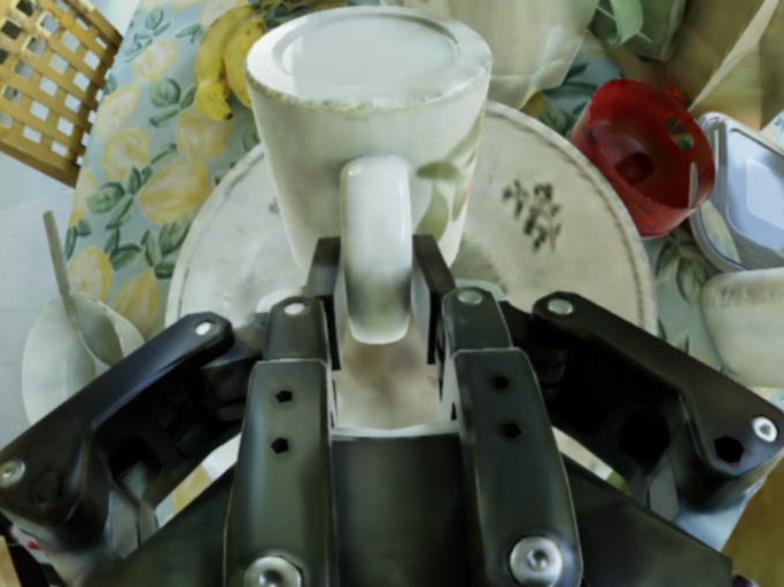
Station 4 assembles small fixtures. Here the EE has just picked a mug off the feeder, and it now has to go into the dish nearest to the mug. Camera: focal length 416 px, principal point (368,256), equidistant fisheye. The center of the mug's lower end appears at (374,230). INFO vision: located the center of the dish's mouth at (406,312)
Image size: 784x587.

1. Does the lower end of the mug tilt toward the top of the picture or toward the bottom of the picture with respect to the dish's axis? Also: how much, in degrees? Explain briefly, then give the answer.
Lower end at (374,230)
50 mm back along its center line: (371,150)
If it were straight, that would be at (357,184)
The difference has a component of 37.8 px toward the top of the picture
At about 2.22 px/mm, that's 37.8 / 2.22 = 17.0 mm
Its back end leans asin(17.0 / 50) = 20° that way, so its lower end points toward the bottom of the picture
Answer: Down, 20°
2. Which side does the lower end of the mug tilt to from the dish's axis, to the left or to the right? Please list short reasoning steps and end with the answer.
Lower end at (374,230)
50 mm back along its center line: (371,150)
If it were straight, that would be at (357,184)
The difference has a component of 12.3 px to the right
At about 2.54 px/mm, that's 12.3 / 2.54 = 4.8 mm
Its back end leans asin(4.8 / 50) = 6° that way, so its lower end points to the left
Answer: Left
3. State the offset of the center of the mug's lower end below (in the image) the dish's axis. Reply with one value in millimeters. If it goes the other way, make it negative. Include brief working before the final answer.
Lower end at (374,230), dish at (406,312)
Gap along the axis ≈ 55.2 mm
Pushed straight in, it lands at (386,261)
Its miss has a component of 51.6 px toward the top of the picture
Scale that way ≈ 1.61 px/mm
Offset = 51.6 / 1.61 = 32.0 mm
Answer: -32.0
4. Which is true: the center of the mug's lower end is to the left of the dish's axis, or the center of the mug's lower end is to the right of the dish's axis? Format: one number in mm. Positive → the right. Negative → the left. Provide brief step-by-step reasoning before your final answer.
Lower end at (374,230), dish at (406,312)
Gap along the axis ≈ 55.2 mm
Pushed straight in, it lands at (386,261)
Its miss has a component of 19.7 px to the left
Scale that way ≈ 1.65 px/mm
Offset = 19.7 / 1.65 = 11.9 mm
Answer: -11.9
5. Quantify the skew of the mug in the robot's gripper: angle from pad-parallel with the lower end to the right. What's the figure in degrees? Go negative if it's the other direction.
-1
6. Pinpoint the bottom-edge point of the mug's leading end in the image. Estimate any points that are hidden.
(374,304)
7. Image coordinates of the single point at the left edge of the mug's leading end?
(291,229)
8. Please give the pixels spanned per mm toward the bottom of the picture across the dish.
1.7
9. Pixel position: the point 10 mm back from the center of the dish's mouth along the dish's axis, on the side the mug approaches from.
(405,309)
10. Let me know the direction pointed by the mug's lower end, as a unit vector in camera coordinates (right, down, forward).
[0.04, 0.60, 0.80]
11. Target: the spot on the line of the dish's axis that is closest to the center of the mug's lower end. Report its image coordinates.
(400,293)
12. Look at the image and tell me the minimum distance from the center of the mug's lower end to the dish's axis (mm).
34.1 mm
